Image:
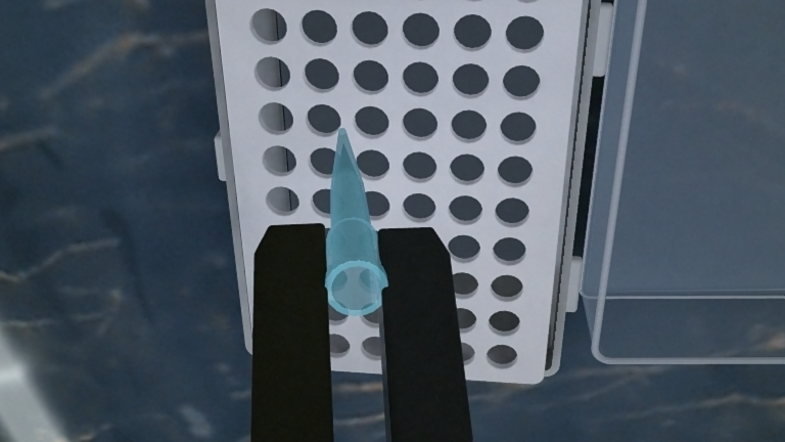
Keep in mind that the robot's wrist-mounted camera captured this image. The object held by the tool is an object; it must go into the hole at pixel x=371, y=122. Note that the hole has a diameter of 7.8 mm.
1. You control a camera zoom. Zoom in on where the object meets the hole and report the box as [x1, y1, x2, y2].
[260, 80, 420, 240]
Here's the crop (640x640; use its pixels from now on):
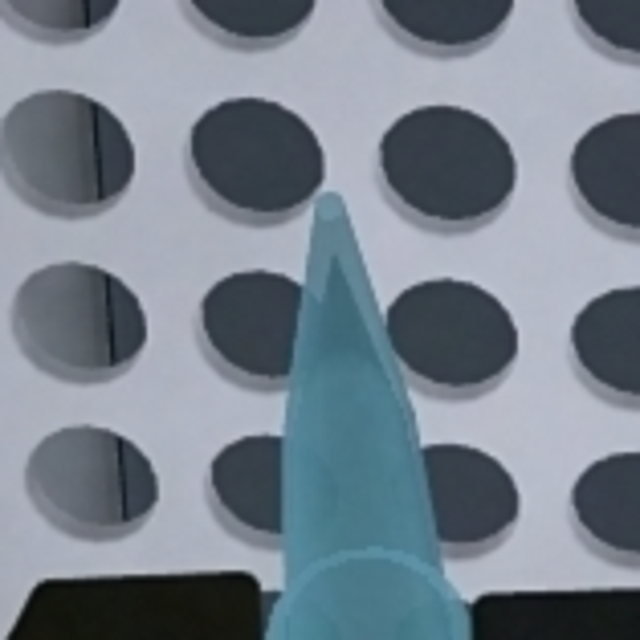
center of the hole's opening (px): [445, 171]
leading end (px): [329, 205]
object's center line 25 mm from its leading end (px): [345, 378]
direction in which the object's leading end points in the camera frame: [-0.08, -0.42, 0.90]
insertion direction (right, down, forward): [0.11, -0.52, 0.85]
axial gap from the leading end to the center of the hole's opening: 3.8 mm
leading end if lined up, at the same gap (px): [436, 202]
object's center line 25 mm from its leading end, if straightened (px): [248, 432]
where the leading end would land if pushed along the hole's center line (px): [340, 174]

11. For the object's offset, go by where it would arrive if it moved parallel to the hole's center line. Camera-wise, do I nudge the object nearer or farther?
nearer

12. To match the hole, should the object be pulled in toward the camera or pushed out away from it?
Pulled in

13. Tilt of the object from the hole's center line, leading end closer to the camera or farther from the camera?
farther

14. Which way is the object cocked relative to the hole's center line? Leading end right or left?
left
